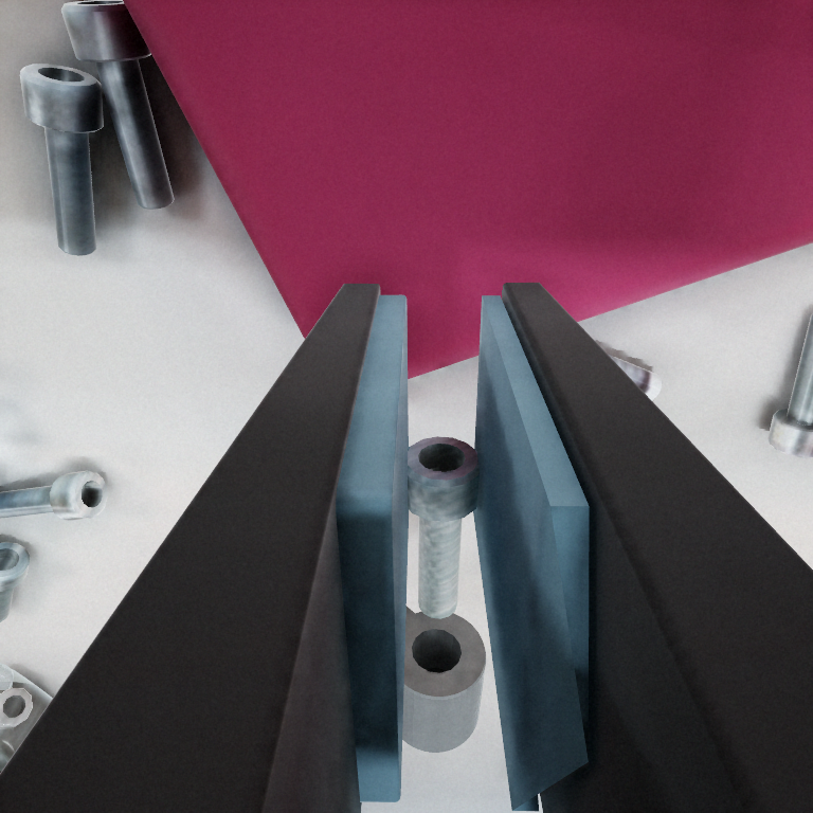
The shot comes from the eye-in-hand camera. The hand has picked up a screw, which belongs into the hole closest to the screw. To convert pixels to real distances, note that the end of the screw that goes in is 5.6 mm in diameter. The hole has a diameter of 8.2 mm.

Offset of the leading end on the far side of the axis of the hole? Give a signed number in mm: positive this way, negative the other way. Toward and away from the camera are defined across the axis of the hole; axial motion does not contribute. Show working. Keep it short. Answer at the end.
Leading end at [437, 604], hole at [436, 650]
Gap along the axis ≈ 17.2 mm
Pushed straight in, it lands at [433, 677]
Its miss has a component of 27.7 px to the near side
Scale that way ≈ 5.61 px/mm
Offset = 27.7 / 5.61 = 4.9 mm
=> -4.9

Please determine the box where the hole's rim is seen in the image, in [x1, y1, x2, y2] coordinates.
[412, 629, 461, 672]

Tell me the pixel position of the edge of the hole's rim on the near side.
[435, 672]

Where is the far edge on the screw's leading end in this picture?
[438, 589]

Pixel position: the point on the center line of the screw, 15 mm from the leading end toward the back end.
[439, 526]

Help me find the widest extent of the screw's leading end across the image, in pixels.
39

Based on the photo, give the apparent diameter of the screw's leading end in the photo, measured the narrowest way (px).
32

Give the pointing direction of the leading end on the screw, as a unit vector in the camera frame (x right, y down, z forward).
[0.01, 0.85, 0.53]

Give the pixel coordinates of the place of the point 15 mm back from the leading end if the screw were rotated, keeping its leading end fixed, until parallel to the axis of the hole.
[442, 526]

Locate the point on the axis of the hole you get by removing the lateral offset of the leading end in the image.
[440, 577]

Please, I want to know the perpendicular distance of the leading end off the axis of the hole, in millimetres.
4.9
